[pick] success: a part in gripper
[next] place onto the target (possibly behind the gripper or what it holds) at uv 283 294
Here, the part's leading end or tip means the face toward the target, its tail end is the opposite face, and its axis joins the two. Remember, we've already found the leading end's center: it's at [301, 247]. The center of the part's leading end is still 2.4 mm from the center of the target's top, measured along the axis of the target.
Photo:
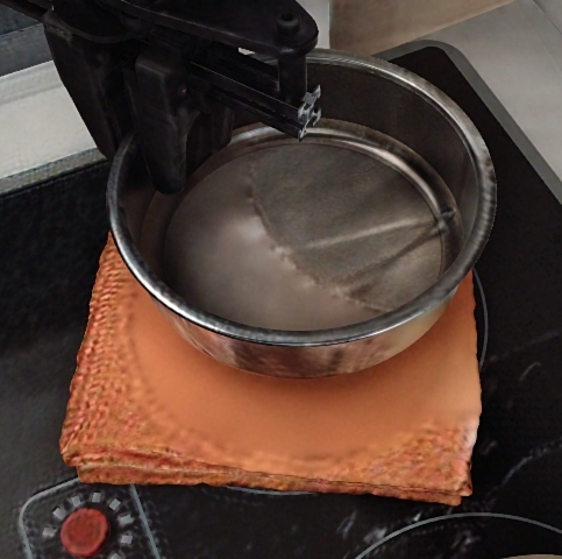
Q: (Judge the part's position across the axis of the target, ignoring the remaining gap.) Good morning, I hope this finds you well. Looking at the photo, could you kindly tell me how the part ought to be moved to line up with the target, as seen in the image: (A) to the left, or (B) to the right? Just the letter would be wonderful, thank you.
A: A
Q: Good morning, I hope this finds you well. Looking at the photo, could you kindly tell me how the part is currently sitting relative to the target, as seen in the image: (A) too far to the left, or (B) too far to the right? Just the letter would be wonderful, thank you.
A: B
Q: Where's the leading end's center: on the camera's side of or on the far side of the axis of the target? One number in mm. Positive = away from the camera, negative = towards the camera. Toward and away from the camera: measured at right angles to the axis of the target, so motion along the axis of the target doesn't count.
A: 13.6
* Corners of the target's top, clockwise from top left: [128, 140], [477, 155], [482, 493], [49, 461]
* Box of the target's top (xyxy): [49, 140, 482, 493]
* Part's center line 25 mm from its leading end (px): [300, 189]
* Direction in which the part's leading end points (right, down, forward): [0.04, 0.58, 0.81]
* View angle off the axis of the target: 34°
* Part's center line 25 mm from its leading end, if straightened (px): [298, 190]
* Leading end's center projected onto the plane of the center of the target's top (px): [301, 253]
